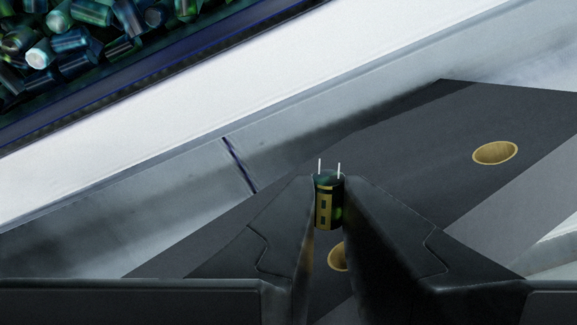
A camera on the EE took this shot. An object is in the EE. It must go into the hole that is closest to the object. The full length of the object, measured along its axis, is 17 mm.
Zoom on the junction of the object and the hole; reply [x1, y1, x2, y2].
[190, 85, 430, 325]
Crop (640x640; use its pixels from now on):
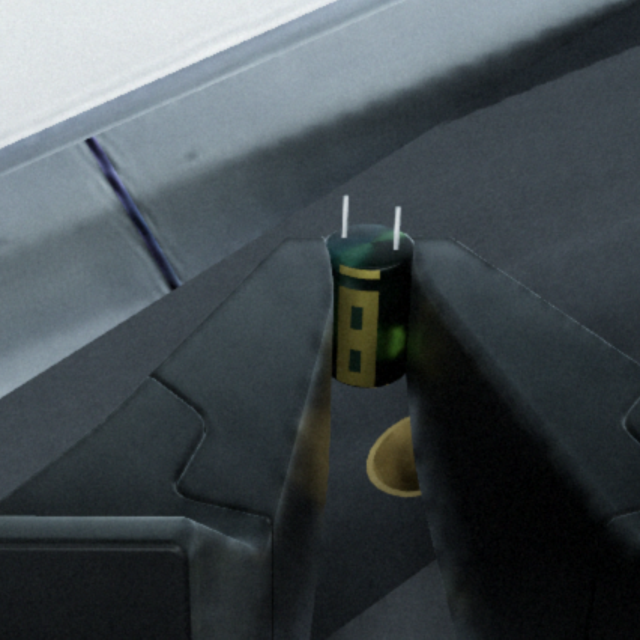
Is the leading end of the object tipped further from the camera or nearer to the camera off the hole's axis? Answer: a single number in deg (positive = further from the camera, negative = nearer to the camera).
5
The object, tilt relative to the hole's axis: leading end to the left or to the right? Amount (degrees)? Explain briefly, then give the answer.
Leading end at (364, 365)
10 mm back along its center line: (368, 274)
If it were straight, that would be at (323, 281)
The difference has a component of 43.3 px to the right
At about 10.95 px/mm, that's 43.3 / 10.95 = 4.0 mm
Its tail end leans asin(4.0 / 10) = 24° that way, so its leading end points to the left
So: left, 24°
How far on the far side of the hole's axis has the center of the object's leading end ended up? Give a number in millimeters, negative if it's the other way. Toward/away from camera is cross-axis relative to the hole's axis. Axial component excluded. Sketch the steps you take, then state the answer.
Leading end at (364, 365), hole at (423, 450)
Gap along the axis ≈ 15.7 mm
Pushed straight in, it lands at (423, 487)
Its miss has a component of 32.7 px nearer to the camera
Scale that way ≈ 6.19 px/mm
Offset = 32.7 / 6.19 = 5.3 mm
So: -5.3
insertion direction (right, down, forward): [0.41, 0.82, 0.39]
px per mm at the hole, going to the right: 9.6
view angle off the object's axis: 56°
